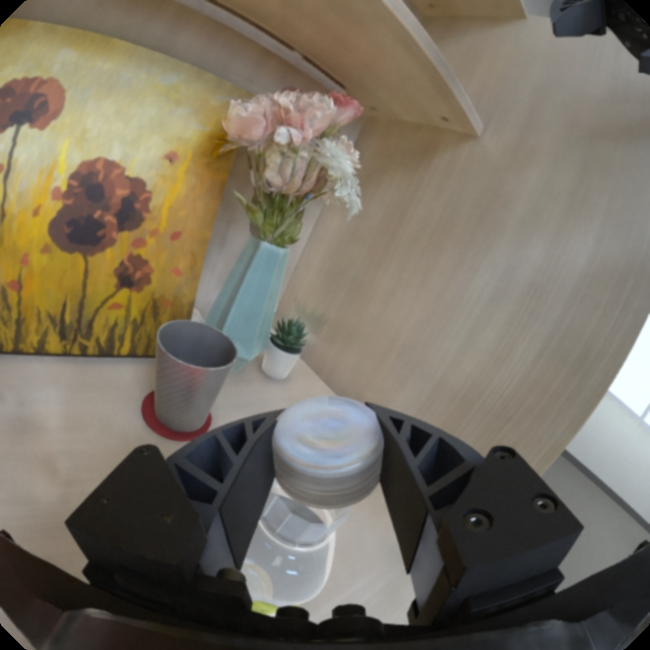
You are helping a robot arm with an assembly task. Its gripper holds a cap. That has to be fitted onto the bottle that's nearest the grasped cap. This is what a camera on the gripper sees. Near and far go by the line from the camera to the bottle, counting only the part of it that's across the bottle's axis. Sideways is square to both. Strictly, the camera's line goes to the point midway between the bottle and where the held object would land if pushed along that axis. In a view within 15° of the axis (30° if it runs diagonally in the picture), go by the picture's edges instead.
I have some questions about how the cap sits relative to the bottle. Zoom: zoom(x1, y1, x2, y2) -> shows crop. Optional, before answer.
zoom(230, 380, 420, 570)
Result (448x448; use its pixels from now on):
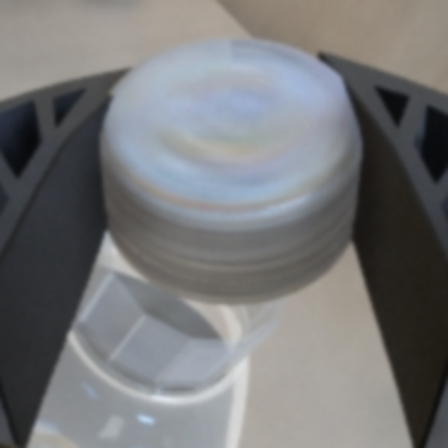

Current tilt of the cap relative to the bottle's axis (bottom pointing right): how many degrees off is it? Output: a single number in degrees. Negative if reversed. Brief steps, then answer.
Bottom at [231, 203]
20 mm back along its center line: [231, 114]
If it were straight, that would be at [289, 120]
The difference has a component of 49.7 px left
At about 6.81 px/mm, that's 49.7 / 6.81 = 7.3 mm
Its upper end leans asin(7.3 / 20) = 21° that way, so its bottom points right
=> 21

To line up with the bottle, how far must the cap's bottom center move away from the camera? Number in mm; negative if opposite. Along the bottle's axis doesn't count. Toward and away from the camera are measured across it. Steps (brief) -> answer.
Bottom at [231, 203], bottle at [198, 261]
Gap along the axis ≈ 14.5 mm
Pushed straight on, it lands at [196, 252]
Its miss has a component of 6.6 px away from the camera
Scale that way ≈ 4.11 px/mm
Offset = 6.6 / 4.11 = 1.6 mm
=> -1.6

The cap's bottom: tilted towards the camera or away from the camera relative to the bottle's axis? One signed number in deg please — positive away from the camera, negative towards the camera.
13
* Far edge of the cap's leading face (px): [276, 124]
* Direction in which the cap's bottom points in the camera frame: [0.00, 0.92, 0.39]
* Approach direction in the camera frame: [-0.42, 0.85, 0.33]
